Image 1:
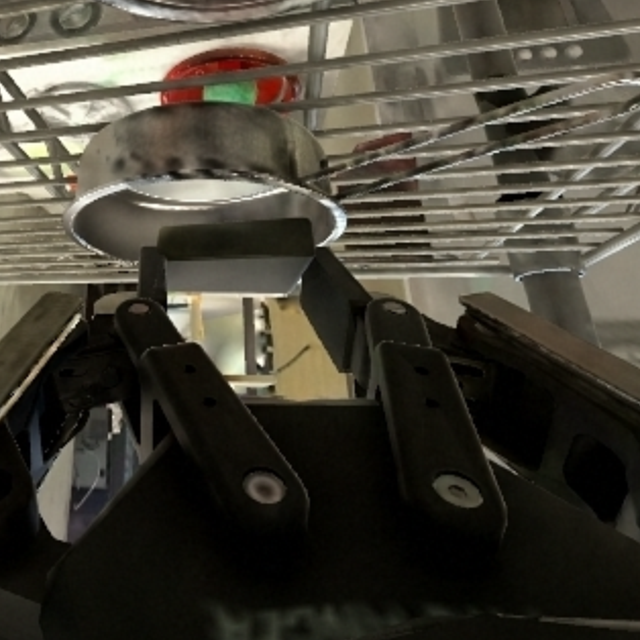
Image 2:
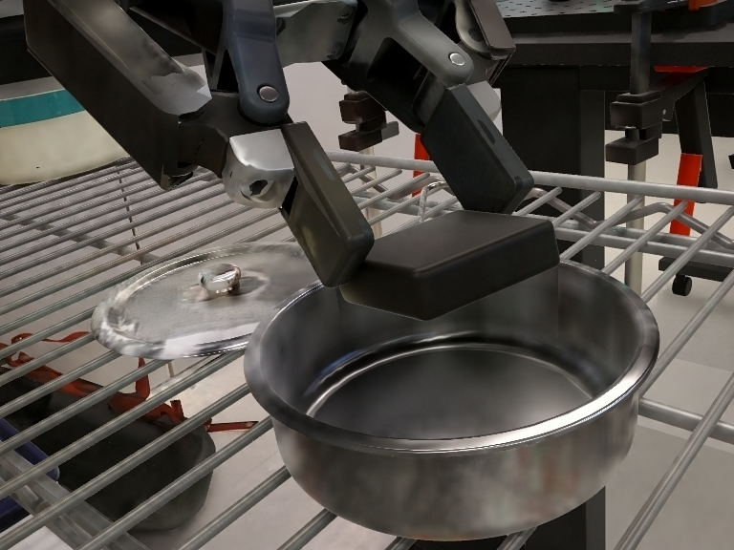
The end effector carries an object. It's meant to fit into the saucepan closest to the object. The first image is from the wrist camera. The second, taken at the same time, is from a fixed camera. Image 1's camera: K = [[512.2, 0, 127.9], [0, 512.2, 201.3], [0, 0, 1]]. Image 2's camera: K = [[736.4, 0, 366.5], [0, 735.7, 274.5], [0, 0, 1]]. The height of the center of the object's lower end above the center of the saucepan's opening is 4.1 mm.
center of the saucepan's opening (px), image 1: [199, 234]
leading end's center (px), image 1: [232, 239]
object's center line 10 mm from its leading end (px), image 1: [234, 266]
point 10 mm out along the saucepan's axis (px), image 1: [199, 261]
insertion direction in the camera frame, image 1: [0.05, -0.92, 0.39]
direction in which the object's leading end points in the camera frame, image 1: [0.01, -0.87, 0.48]
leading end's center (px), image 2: [452, 286]
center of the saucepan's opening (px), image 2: [443, 324]
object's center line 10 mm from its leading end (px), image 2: [447, 249]
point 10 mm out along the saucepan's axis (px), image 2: [440, 287]
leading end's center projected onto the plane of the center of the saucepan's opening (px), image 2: [453, 300]
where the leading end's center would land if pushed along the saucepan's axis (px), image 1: [231, 228]
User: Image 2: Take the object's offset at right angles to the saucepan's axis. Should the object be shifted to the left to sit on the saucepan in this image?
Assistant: Yes
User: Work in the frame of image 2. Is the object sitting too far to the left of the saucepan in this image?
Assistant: No
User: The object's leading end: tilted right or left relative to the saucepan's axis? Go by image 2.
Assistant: right
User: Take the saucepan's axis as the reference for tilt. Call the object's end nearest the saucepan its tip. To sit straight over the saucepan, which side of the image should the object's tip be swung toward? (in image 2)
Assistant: Left
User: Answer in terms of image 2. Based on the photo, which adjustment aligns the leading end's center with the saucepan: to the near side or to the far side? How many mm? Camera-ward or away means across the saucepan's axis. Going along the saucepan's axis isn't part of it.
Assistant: near side, 12.7 mm
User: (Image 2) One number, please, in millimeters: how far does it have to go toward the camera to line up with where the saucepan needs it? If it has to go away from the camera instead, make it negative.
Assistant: +12.7 mm
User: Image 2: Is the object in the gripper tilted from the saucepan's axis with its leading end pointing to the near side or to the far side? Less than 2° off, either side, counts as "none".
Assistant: near side
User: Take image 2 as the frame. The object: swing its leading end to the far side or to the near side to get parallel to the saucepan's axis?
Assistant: far side
